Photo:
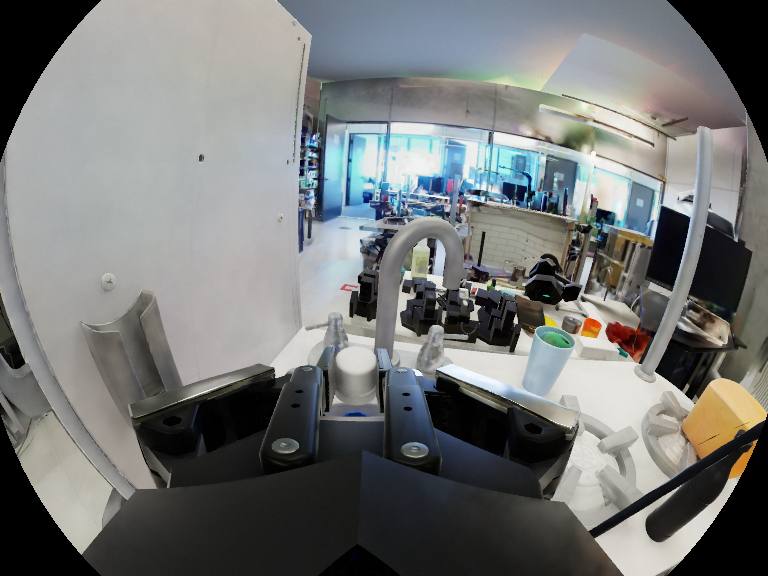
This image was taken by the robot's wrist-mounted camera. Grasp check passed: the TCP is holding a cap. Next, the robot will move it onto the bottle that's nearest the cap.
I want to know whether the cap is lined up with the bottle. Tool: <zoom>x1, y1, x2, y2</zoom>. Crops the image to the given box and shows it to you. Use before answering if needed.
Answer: <zoom>280, 330, 400, 450</zoom>
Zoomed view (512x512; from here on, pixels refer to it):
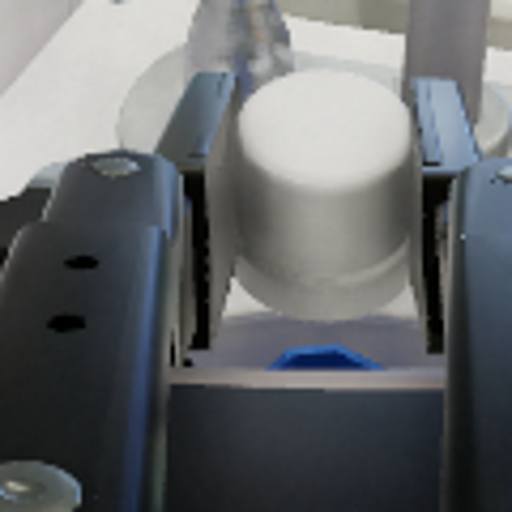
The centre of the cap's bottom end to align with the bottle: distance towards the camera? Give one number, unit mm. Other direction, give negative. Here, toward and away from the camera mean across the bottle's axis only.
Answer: 0.7
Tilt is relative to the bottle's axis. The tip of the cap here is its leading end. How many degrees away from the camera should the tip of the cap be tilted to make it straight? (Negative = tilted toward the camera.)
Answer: -6°
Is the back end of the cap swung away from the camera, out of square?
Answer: No
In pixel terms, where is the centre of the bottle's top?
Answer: [323, 391]
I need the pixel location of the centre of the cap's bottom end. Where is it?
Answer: [323, 248]
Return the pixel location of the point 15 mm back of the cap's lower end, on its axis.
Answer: [324, 169]
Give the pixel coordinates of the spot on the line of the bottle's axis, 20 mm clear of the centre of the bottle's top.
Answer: [324, 297]
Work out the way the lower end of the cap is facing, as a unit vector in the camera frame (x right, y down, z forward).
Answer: [-0.08, 0.88, 0.47]
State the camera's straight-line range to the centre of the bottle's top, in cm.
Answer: 18.0 cm
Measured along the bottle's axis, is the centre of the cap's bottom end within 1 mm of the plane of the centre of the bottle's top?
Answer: no
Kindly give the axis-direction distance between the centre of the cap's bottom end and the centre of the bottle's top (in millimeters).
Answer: 28.5 mm
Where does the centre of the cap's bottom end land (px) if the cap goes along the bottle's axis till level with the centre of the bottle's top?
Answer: [321, 387]
